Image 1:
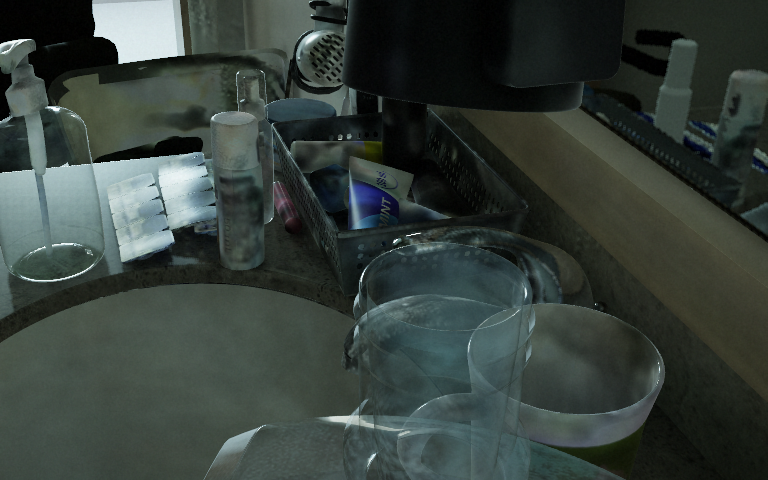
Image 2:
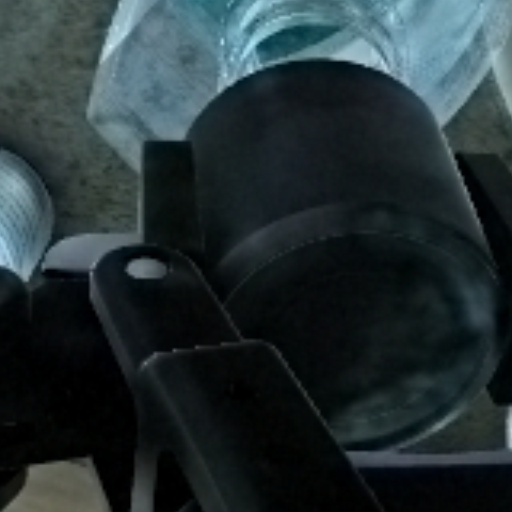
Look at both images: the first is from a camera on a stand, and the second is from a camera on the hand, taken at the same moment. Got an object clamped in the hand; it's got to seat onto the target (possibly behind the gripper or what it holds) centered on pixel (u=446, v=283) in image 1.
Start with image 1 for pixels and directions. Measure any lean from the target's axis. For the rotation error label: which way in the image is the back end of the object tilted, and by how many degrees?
Right, 3°

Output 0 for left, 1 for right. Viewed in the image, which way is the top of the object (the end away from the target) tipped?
1

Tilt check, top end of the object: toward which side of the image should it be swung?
Left

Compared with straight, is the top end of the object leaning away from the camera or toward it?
Away
